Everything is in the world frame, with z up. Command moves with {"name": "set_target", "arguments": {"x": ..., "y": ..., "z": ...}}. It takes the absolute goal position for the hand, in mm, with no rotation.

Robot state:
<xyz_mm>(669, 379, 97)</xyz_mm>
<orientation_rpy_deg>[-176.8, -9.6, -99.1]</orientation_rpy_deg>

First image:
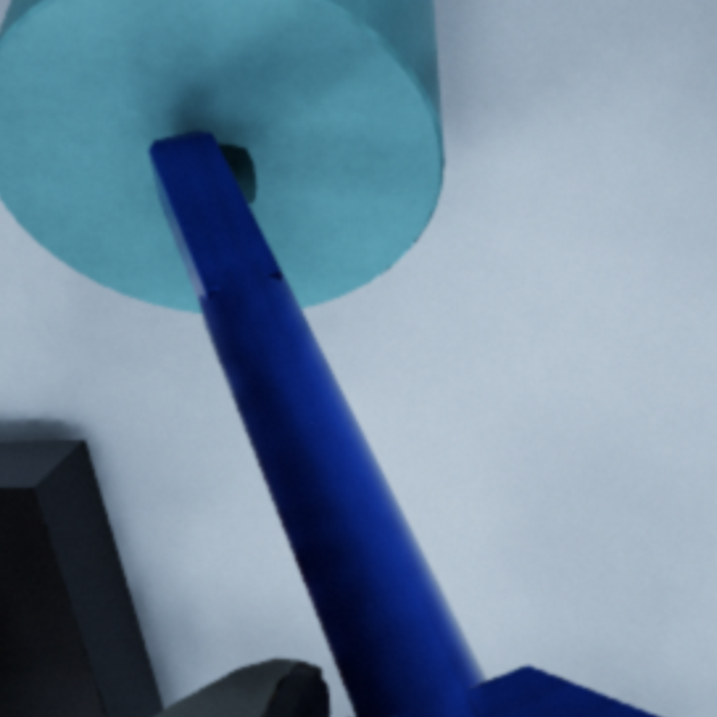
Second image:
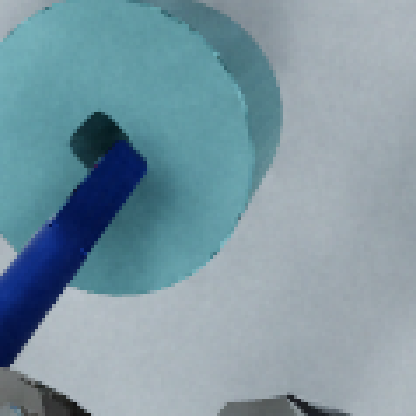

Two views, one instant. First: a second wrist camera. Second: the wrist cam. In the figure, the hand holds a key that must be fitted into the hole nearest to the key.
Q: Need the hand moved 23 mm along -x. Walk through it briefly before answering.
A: Now at (669, 379, 97)
Move by (-23, 0, 0)
x: 669 - 23 = 646
y: 379 + 0 = 379
z: 97 + 0 = 97
Final answer: {"name": "set_target", "arguments": {"x": 646, "y": 379, "z": 97}}
